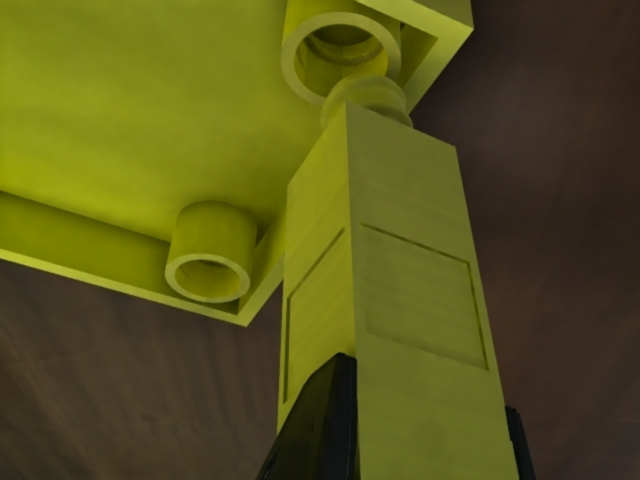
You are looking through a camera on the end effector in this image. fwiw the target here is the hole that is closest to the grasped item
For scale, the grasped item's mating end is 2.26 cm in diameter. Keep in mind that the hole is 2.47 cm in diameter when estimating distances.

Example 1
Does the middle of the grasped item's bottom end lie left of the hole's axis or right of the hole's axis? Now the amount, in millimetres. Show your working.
Leading end at [365, 102], hole at [340, 63]
Gap along the axis ≈ 7.0 mm
Pushed straight in, it lands at [365, 85]
Its miss has a component of 25.9 px right
Scale that way ≈ 3.73 px/mm
Offset = 25.9 / 3.73 = 6.9 mm
=> Right, 6.9 mm

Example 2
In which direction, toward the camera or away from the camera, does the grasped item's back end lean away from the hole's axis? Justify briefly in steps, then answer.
Leading end at [365, 102]
50 mm back along its center line: [375, 241]
If it were straight, that would be at [363, 252]
The difference has a component of 10.1 px toward the camera
At about 2.76 px/mm, that's 10.1 / 2.76 = 3.7 mm
Its back end leans asin(3.7 / 50) = 4° that way, so its leading end points away from the camera
=> Toward

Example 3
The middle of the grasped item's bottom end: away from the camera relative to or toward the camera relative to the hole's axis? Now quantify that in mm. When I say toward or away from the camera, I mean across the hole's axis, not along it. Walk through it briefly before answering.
Leading end at [365, 102], hole at [340, 63]
Gap along the axis ≈ 7.0 mm
Pushed straight in, it lands at [365, 85]
Its miss has a component of 21.3 px away from the camera
Scale that way ≈ 2.97 px/mm
Offset = 21.3 / 2.97 = 7.2 mm
=> Away, 7.2 mm

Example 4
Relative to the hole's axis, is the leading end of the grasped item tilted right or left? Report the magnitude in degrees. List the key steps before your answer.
Leading end at [365, 102]
50 mm back along its center line: [375, 241]
If it were straight, that would be at [363, 252]
The difference has a component of 11.3 px right
At about 4.51 px/mm, that's 11.3 / 4.51 = 2.5 mm
Its back end leans asin(2.5 / 50) = 3° that way, so its leading end points left
=> Left, 3 degrees
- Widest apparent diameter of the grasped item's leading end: 78 px
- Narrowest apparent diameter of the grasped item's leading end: 62 px
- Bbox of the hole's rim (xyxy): [294, 24, 387, 99]
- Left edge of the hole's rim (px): [293, 62]
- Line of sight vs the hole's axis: 38 degrees
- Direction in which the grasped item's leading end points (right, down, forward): [0.00, -0.74, 0.68]
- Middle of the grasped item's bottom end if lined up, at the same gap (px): [339, 81]
